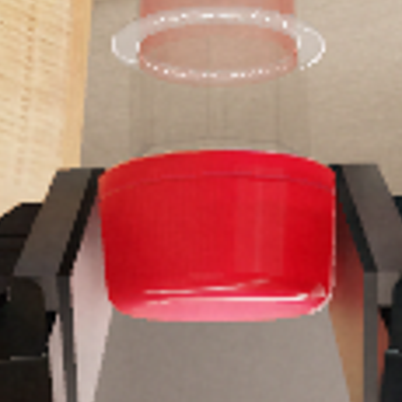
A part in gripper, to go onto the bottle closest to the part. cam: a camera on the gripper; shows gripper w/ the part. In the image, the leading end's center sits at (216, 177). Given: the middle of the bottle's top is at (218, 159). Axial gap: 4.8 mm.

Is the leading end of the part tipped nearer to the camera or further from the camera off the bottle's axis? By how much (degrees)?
1° further
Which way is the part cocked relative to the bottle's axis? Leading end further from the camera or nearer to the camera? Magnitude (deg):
1° further
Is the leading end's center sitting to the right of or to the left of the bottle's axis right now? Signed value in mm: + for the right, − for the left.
-0.3
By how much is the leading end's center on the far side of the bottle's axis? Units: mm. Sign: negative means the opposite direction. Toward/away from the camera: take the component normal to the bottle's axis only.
-9.1
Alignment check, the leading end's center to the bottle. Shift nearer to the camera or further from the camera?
further
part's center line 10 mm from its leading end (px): (218, 251)
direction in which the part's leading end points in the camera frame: [-0.01, -0.94, 0.35]
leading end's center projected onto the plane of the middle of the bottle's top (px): (216, 143)
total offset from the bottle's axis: 9.1 mm
